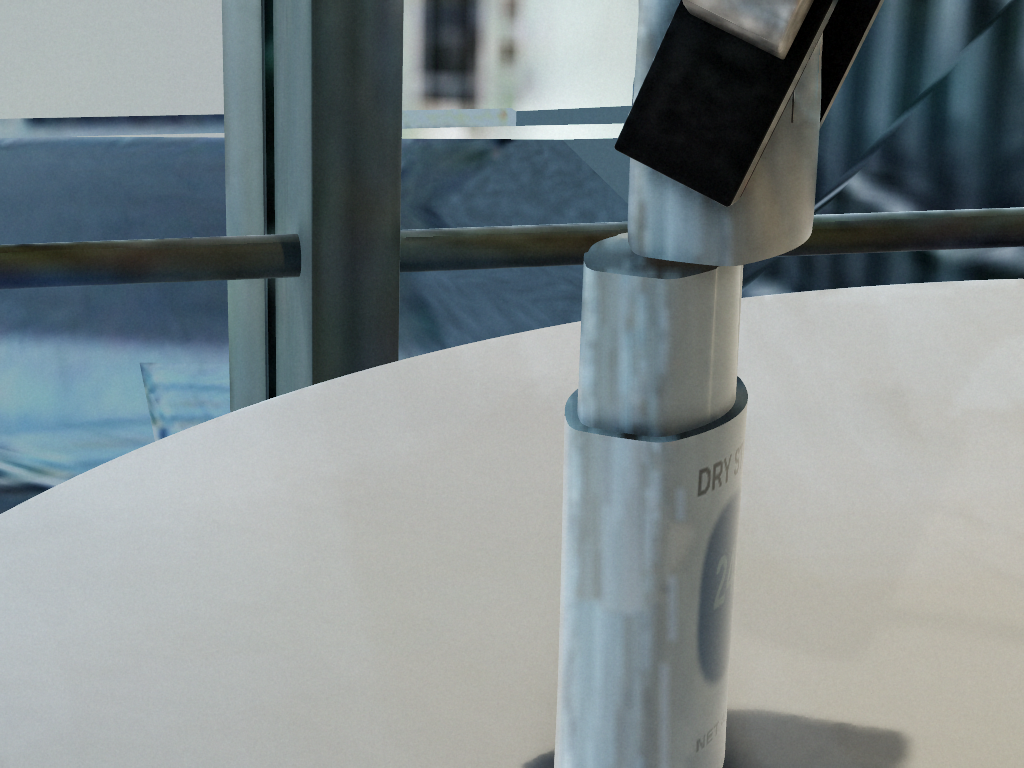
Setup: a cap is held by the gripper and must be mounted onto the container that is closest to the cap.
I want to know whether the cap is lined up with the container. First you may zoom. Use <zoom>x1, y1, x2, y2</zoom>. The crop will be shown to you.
<zoom>580, 60, 990, 470</zoom>
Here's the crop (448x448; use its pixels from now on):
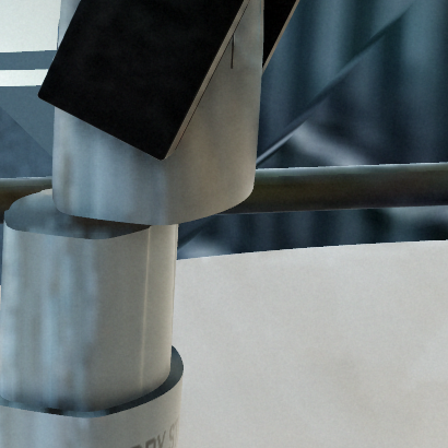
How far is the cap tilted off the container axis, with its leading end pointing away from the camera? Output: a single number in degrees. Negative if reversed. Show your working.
Leading end at (154, 188)
10 mm back along its center line: (157, 127)
If it were straight, that would be at (157, 127)
The difference has a component of 0.3 px closer to the camera
At about 1.18 px/mm, that's 0.3 / 1.18 = 0.3 mm
Its upper end leans asin(0.3 / 10) = 2° that way, so its leading end points farther from the camera
Final answer: 2
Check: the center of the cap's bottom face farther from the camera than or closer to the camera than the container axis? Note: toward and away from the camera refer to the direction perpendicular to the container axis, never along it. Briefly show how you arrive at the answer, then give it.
Leading end at (154, 188), container at (93, 207)
Gap along the axis ≈ 2.3 mm
Pushed straight on, it lands at (153, 202)
Its miss has a component of 7.8 px farther from the camera
Scale that way ≈ 1.41 px/mm
Offset = 7.8 / 1.41 = 5.5 mm
Final answer: farther
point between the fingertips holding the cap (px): (145, 111)
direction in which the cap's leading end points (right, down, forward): [-0.02, 0.95, 0.32]
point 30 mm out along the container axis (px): (102, 17)
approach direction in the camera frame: [-0.02, 0.95, 0.30]
